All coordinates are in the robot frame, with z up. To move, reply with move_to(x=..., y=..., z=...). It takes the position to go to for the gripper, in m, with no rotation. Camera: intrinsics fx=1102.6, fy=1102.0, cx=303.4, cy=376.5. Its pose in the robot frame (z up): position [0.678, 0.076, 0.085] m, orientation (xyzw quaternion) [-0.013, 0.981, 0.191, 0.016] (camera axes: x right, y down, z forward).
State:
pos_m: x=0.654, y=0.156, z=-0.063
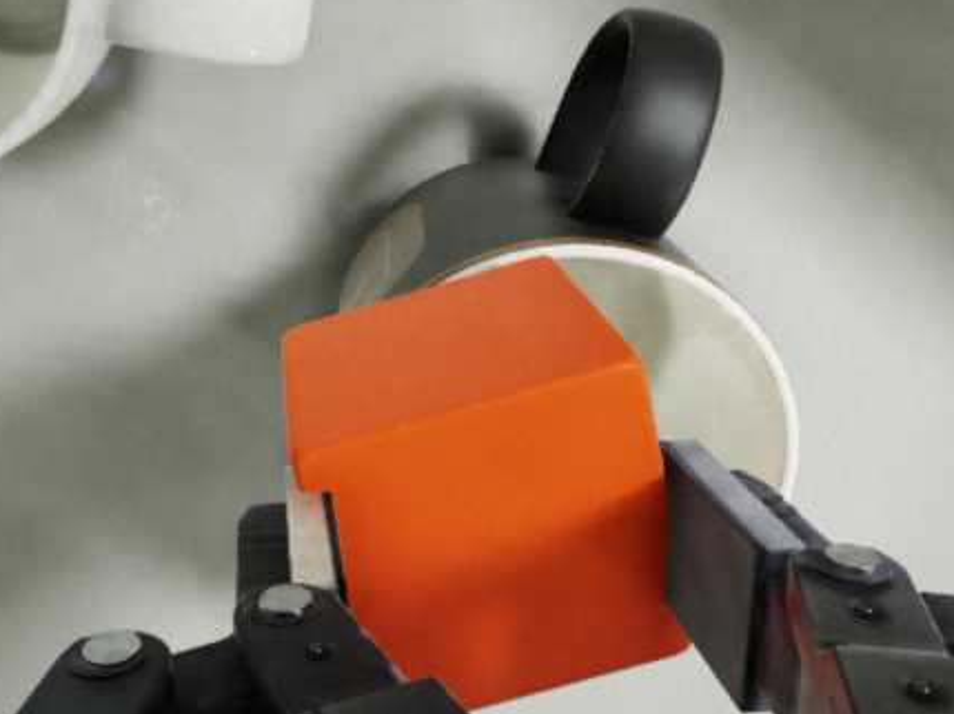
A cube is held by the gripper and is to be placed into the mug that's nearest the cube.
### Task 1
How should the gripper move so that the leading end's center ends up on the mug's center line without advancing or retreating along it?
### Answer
move_to(x=0.631, y=0.171, z=-0.063)
